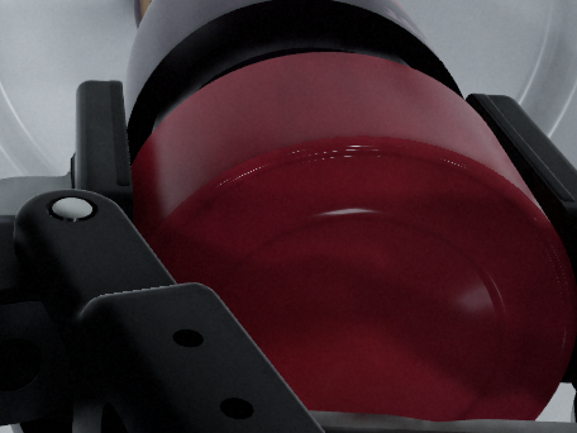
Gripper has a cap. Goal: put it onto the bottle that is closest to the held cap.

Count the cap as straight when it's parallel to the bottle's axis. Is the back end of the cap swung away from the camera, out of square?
Yes
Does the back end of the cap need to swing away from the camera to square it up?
No
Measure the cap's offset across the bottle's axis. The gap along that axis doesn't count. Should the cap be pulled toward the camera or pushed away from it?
pulled
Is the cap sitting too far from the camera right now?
Yes
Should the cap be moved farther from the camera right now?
No
